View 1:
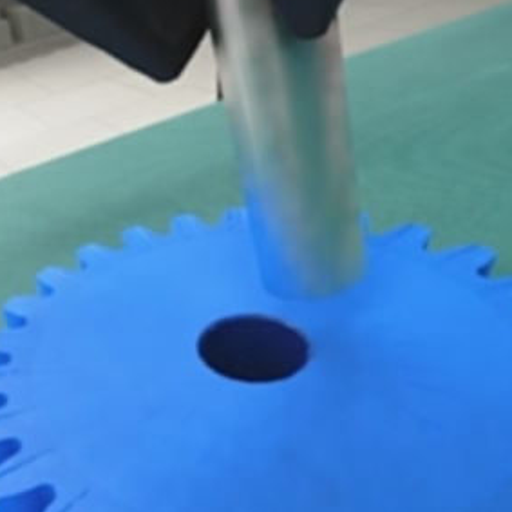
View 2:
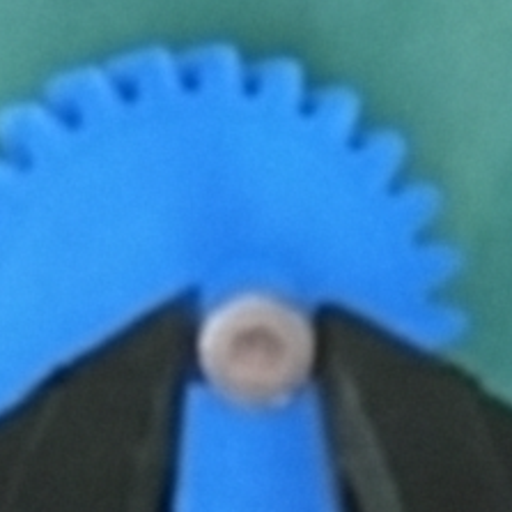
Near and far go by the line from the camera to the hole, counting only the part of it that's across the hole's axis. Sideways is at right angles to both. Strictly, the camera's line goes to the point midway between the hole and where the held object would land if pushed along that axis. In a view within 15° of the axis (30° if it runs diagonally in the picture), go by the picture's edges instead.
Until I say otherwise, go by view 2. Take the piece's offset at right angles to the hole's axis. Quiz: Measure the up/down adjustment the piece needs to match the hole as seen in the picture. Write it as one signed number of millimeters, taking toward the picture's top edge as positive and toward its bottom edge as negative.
-7.6 mm
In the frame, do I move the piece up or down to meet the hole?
down
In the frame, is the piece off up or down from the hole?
up
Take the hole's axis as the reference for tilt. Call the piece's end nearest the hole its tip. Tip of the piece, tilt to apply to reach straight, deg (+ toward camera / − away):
13.0°
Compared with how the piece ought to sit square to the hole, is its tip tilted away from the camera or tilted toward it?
Away from the camera
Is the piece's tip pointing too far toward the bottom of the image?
No
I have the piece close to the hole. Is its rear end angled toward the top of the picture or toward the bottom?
Bottom
